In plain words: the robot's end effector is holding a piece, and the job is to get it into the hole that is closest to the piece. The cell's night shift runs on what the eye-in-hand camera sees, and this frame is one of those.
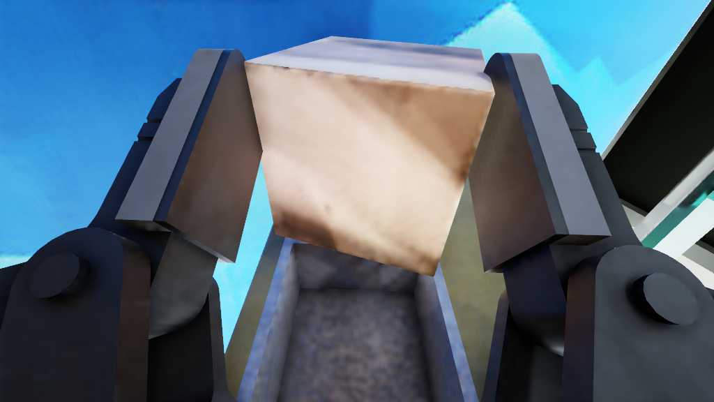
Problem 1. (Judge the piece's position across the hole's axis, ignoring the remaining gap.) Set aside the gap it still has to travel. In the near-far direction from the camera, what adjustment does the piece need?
Move it nearer the camera.

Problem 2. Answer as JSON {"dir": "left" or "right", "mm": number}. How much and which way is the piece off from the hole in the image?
{"dir": "right", "mm": 1.2}

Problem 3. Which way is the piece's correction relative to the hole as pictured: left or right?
Left

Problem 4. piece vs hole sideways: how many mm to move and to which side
1.2 mm, left

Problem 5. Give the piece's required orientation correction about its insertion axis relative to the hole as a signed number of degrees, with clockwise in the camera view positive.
-17.0°

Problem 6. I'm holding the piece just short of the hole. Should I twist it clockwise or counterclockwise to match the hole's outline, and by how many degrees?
Counterclockwise, 17.0 degrees.

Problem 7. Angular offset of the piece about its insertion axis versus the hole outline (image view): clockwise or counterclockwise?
clockwise

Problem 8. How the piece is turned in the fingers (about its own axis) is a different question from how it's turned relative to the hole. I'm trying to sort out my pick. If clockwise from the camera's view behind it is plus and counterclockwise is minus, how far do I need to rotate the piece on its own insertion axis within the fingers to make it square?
-15.2°
